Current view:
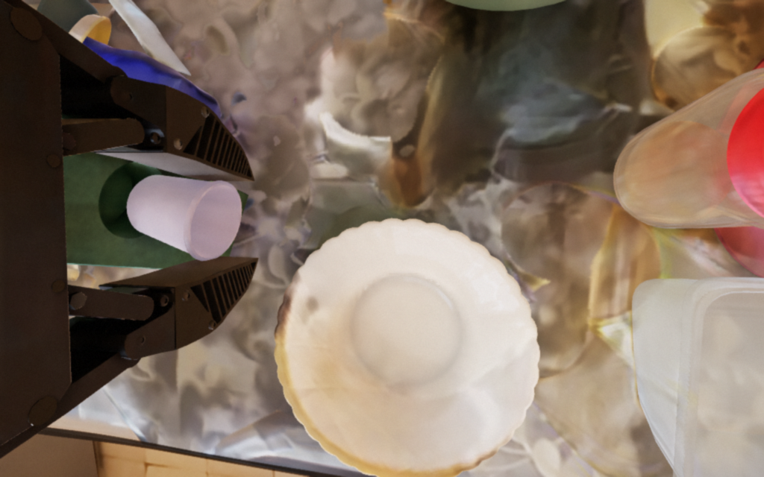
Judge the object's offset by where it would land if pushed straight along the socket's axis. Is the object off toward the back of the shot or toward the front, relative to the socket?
Toward the back
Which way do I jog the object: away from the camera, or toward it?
toward
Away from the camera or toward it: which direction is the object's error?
Away from the camera.
